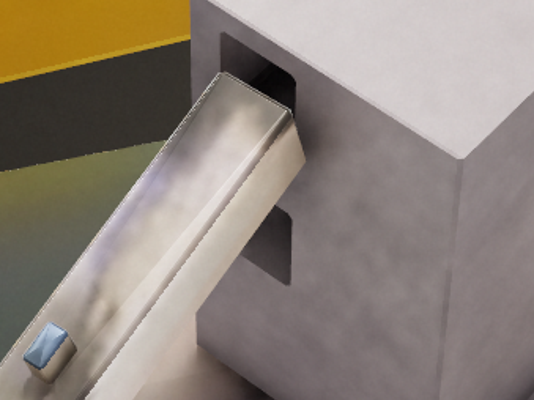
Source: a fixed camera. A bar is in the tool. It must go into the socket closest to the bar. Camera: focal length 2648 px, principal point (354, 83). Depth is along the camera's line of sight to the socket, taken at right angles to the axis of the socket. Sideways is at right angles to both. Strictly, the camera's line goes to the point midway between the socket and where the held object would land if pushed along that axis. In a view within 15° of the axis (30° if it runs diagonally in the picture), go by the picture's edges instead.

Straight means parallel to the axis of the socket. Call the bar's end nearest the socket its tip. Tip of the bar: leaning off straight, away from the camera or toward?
Toward
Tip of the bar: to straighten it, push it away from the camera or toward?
Away
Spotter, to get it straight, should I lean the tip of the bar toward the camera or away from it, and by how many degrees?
Away from the camera, 13.7°
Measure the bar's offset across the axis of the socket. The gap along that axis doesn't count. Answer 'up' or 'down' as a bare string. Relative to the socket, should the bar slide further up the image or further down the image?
up
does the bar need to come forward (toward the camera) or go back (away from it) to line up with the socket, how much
back, 4.0 mm
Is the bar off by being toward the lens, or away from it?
Toward the lens, 4.0 mm.
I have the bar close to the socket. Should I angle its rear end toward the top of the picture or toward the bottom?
Top
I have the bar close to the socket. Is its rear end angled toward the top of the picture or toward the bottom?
Bottom
